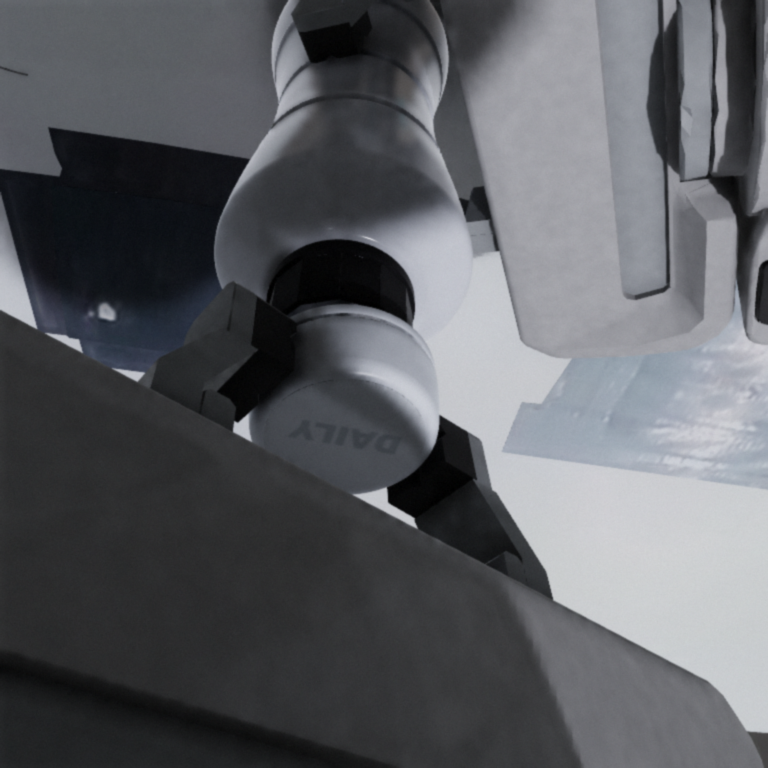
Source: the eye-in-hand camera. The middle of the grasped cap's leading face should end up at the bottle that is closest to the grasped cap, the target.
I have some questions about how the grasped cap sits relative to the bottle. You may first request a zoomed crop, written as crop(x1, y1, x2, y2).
crop(200, 210, 490, 500)
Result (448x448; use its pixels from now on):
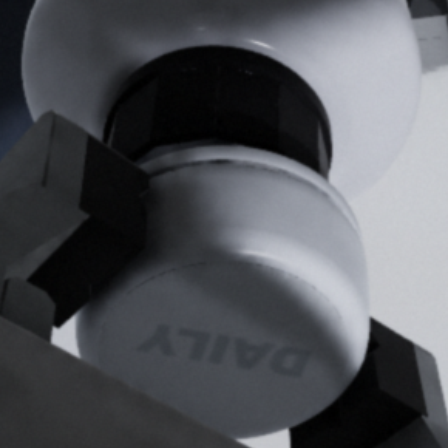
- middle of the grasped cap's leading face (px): [222, 258]
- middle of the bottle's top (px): [212, 222]
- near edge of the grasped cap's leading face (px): [231, 143]
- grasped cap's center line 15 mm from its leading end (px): [223, 333]
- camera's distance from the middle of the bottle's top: 16.5 cm
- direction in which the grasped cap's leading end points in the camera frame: [-0.05, -0.67, 0.74]
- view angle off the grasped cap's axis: 41°
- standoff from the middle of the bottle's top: 7 mm
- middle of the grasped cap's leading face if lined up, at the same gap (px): [209, 257]
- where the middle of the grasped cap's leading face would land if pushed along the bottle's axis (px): [224, 224]

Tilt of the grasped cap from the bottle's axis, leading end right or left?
left

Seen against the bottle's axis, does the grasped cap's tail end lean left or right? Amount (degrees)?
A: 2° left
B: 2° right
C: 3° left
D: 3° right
D

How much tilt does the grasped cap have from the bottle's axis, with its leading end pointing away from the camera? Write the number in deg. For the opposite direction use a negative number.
+4

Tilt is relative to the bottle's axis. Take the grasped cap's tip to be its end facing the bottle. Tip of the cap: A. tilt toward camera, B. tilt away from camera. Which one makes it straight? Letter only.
A

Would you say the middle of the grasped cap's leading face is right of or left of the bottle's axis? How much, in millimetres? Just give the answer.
right, 2 mm

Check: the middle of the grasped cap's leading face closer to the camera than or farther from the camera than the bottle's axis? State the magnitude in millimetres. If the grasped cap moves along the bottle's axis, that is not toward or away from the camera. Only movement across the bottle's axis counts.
0 mm
